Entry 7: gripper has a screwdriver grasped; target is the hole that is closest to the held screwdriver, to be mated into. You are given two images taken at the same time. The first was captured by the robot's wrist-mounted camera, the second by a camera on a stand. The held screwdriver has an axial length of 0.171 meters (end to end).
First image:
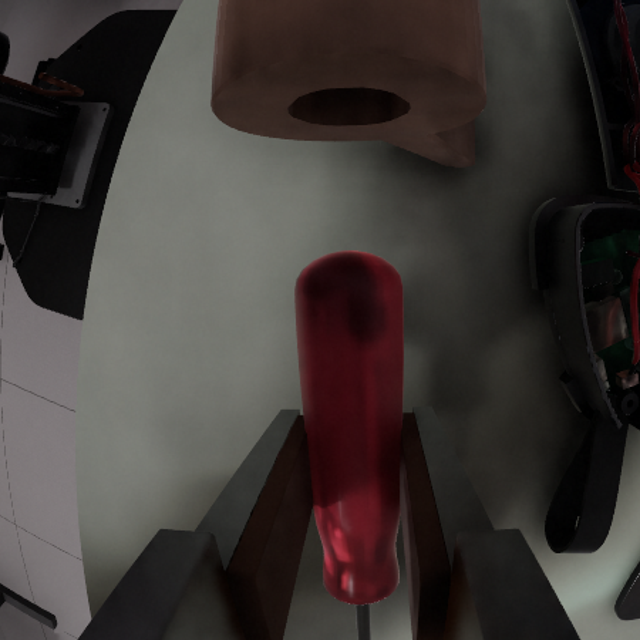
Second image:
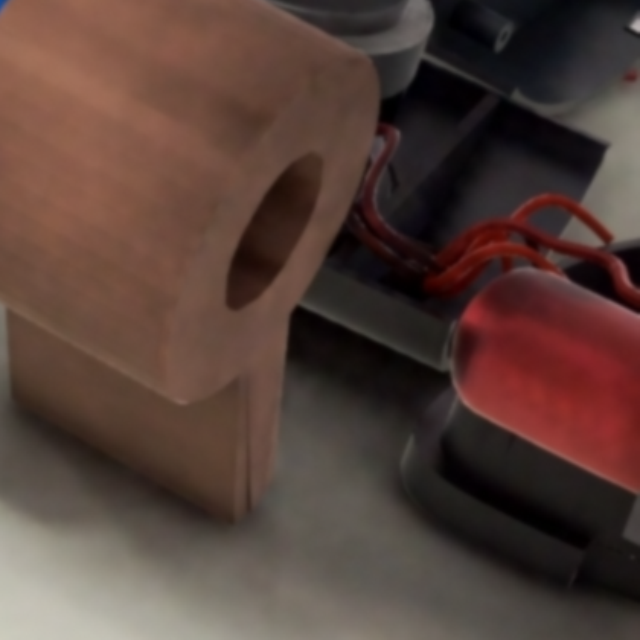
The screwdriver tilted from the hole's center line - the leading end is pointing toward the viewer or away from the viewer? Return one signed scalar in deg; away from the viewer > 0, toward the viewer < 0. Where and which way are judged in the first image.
0.6
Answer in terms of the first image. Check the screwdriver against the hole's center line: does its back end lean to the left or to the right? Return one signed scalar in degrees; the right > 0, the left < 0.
0.3
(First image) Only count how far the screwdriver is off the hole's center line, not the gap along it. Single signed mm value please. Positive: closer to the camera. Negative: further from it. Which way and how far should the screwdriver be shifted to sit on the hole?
-2.2
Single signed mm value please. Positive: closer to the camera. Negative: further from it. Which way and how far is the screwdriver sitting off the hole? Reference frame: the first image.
2.2
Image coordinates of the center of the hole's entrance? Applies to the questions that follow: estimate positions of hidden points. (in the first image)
[348, 109]
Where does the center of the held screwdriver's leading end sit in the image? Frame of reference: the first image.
[347, 250]
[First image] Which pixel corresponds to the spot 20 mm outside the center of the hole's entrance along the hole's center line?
[349, 219]
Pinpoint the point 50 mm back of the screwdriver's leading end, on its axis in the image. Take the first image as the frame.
[356, 515]
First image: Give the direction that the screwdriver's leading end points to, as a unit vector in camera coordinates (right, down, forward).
[-0.02, -0.94, -0.35]
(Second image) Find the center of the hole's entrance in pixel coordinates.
[274, 231]
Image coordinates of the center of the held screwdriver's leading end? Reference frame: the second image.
[466, 317]
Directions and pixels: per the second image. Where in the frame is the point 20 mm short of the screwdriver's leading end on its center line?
[619, 398]
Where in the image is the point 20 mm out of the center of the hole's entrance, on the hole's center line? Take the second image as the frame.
[421, 311]
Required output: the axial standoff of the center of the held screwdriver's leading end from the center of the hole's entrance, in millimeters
25.3 mm
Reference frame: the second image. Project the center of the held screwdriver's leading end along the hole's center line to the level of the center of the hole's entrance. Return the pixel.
[279, 215]
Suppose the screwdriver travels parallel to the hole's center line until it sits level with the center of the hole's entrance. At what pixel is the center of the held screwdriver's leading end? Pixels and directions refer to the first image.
[346, 104]
